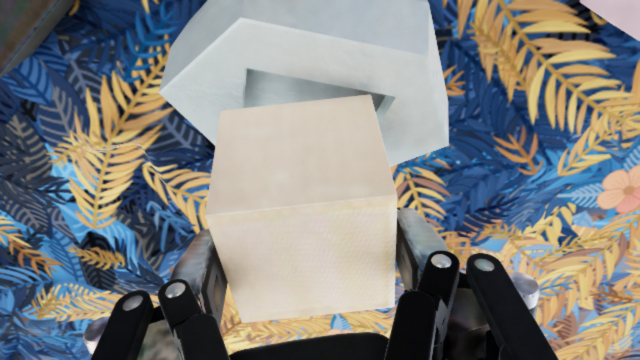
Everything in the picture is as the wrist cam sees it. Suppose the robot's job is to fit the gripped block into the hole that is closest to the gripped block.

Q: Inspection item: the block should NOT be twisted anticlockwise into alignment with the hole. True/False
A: True
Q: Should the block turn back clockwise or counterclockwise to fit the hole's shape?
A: clockwise
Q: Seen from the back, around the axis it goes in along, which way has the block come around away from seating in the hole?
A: Counterclockwise
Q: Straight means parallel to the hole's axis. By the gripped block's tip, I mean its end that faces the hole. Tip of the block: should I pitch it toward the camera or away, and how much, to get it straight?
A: Toward, 25°
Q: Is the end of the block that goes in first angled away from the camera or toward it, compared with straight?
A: away
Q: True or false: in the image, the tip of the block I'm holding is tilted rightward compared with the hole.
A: False
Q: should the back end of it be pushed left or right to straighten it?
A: left
